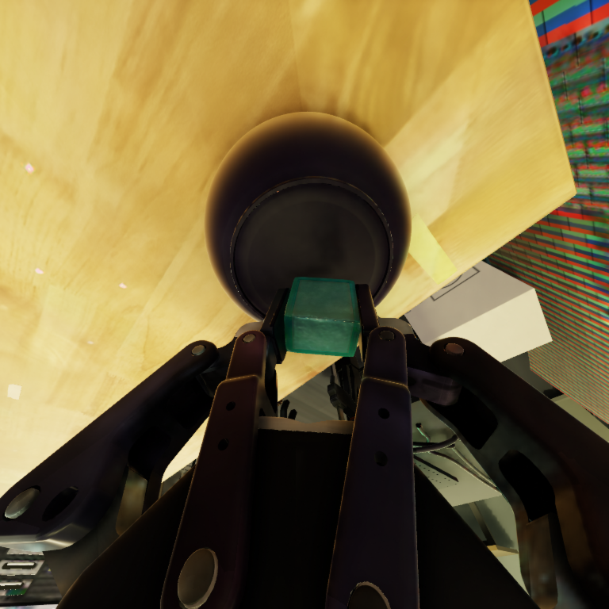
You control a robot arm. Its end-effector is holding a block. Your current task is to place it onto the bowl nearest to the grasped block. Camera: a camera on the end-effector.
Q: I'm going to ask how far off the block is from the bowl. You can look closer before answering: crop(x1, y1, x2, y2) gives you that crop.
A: crop(170, 130, 470, 430)
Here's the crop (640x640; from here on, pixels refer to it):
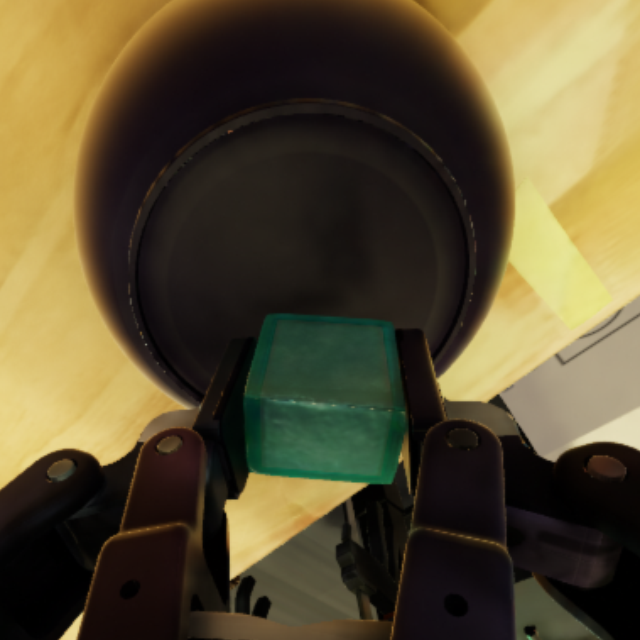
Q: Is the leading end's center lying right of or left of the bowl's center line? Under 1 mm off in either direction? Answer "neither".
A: right
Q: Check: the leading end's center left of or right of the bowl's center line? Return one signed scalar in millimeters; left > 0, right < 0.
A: -4
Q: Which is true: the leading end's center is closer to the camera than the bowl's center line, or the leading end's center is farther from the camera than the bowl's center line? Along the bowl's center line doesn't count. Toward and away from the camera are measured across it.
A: farther
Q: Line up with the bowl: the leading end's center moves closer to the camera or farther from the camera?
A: closer
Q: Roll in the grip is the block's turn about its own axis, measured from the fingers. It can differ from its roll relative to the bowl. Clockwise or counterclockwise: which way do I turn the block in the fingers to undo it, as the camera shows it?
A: counterclockwise
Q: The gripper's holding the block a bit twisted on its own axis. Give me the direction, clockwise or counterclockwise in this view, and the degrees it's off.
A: Clockwise, 8°
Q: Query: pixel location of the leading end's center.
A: [327, 355]
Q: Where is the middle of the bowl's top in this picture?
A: [303, 299]
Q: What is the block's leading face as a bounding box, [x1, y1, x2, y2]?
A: [266, 311, 393, 394]
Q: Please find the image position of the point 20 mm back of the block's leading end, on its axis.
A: [324, 401]
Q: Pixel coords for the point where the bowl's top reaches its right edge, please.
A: [467, 264]
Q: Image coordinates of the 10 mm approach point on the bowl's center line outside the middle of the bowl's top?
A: [306, 314]
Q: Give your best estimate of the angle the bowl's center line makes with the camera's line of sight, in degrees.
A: 26
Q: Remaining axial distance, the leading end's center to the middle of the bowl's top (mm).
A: 22 mm
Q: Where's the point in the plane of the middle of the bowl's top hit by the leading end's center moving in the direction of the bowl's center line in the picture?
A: [318, 317]
